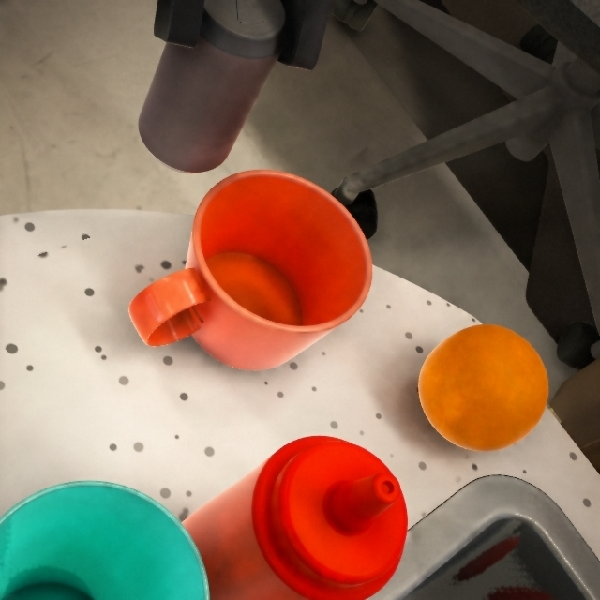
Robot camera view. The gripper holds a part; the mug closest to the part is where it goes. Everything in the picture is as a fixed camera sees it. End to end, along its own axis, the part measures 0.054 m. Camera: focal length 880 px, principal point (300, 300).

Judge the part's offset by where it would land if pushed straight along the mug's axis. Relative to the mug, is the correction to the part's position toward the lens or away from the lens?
Toward the lens
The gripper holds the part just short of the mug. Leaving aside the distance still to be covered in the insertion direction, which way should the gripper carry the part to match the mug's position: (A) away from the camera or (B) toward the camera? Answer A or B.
B
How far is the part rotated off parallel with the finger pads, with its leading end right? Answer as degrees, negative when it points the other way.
-1
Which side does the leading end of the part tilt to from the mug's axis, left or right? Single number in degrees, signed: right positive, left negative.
-1
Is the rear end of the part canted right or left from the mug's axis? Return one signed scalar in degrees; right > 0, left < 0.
+1
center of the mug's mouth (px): (285, 248)
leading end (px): (181, 141)
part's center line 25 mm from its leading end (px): (207, 83)
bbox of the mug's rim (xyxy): [200, 176, 366, 325]
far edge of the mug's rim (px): (312, 188)
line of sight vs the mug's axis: 39 deg
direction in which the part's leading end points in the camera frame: [-0.38, 0.48, 0.79]
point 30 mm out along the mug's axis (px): (323, 190)
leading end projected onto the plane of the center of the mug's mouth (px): (171, 166)
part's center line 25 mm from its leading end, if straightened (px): (205, 83)
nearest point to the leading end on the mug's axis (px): (300, 225)
